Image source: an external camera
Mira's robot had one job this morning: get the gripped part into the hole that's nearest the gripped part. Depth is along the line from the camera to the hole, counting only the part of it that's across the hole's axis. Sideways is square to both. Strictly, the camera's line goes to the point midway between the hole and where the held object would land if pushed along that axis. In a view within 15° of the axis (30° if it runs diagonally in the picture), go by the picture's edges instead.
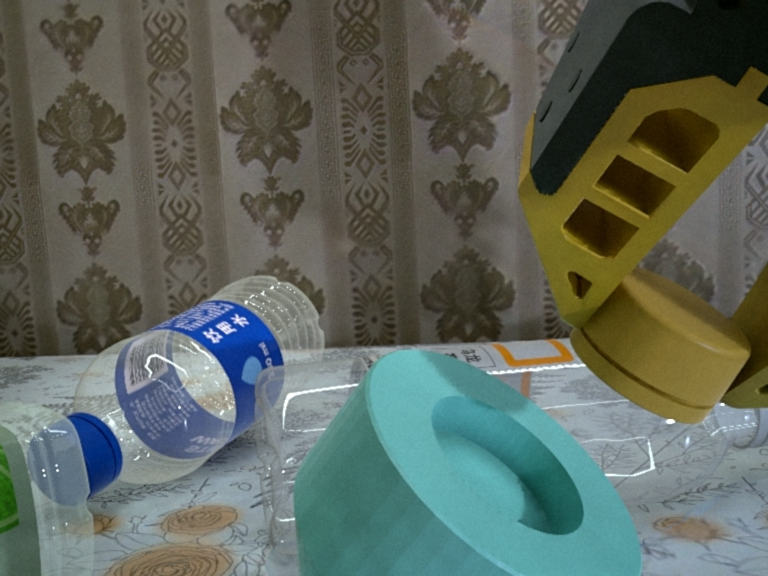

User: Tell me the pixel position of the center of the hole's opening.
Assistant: [508, 461]
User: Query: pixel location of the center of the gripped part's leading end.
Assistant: [636, 374]
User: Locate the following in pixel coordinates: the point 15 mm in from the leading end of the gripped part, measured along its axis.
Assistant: [679, 311]
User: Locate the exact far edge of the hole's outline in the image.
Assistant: [533, 434]
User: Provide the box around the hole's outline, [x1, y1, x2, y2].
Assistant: [431, 395, 583, 534]
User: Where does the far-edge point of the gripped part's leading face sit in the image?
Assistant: [650, 356]
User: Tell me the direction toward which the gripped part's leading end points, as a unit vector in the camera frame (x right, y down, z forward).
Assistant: [-0.44, 0.82, 0.37]
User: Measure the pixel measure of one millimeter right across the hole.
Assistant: 5.3
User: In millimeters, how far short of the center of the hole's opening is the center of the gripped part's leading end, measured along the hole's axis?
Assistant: 25.9 mm
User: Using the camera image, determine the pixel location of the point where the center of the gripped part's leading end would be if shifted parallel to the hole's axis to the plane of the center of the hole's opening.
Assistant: [555, 466]
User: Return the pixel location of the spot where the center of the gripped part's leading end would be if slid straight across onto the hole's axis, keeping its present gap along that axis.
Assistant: [591, 364]
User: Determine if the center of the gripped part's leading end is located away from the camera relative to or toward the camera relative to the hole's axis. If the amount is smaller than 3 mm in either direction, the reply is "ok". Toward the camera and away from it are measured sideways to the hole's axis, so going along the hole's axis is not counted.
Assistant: Away
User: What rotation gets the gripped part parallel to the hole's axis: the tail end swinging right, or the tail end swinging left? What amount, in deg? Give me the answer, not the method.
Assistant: Right, 7°
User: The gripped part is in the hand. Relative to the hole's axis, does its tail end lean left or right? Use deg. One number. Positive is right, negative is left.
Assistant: -7
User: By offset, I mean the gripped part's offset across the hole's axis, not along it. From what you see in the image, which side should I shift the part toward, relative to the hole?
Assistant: The left
